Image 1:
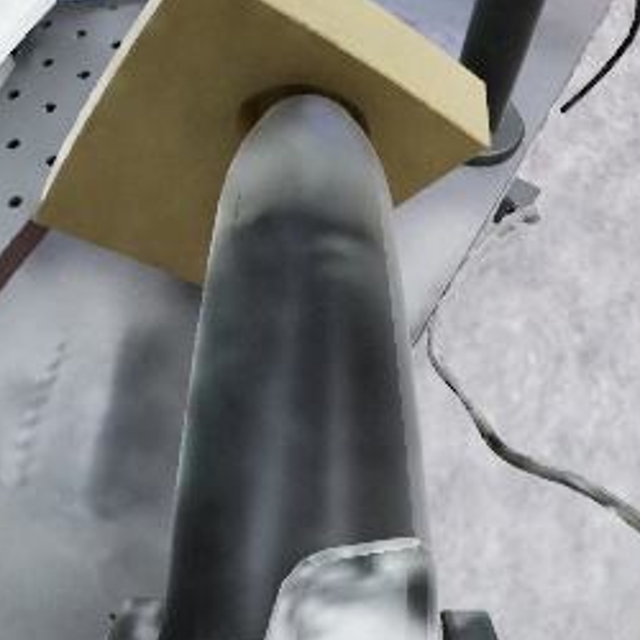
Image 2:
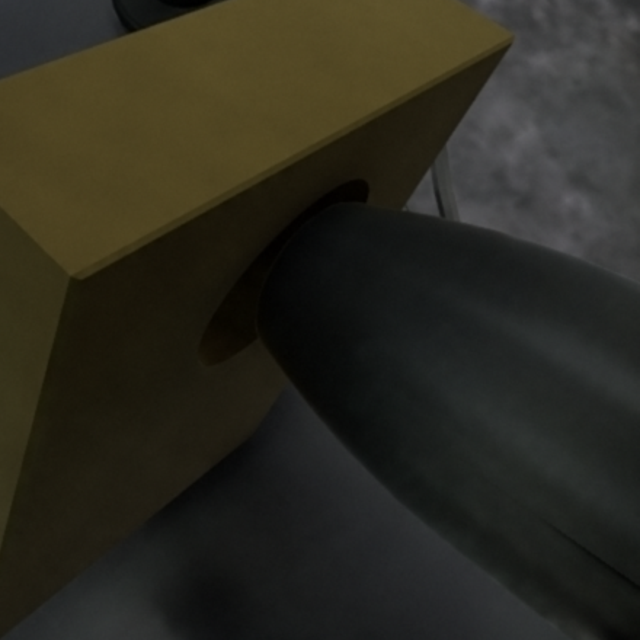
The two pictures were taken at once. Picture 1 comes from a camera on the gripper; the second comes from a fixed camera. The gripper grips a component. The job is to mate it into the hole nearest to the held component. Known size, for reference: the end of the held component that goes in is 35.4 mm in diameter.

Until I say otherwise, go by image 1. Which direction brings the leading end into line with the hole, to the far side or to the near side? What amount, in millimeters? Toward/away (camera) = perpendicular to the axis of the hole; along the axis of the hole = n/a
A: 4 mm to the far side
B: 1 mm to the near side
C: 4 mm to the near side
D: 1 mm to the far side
A
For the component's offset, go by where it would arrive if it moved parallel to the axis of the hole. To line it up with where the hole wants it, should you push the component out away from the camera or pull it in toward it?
Push out
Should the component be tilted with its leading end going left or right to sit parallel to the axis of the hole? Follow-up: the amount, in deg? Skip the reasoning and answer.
right, 3°
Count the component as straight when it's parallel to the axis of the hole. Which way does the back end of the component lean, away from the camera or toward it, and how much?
Toward the camera, 15 degrees.
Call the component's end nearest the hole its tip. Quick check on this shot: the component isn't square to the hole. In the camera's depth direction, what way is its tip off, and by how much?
Away from the camera, 15°
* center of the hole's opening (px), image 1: [300, 136]
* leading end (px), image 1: [306, 133]
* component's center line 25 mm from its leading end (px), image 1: [305, 186]
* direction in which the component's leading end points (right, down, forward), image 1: [-0.03, -0.83, 0.55]
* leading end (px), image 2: [306, 273]
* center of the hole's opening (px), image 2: [283, 277]
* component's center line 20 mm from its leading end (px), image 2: [421, 344]
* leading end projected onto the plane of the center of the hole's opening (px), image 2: [291, 260]
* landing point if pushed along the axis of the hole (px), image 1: [307, 125]
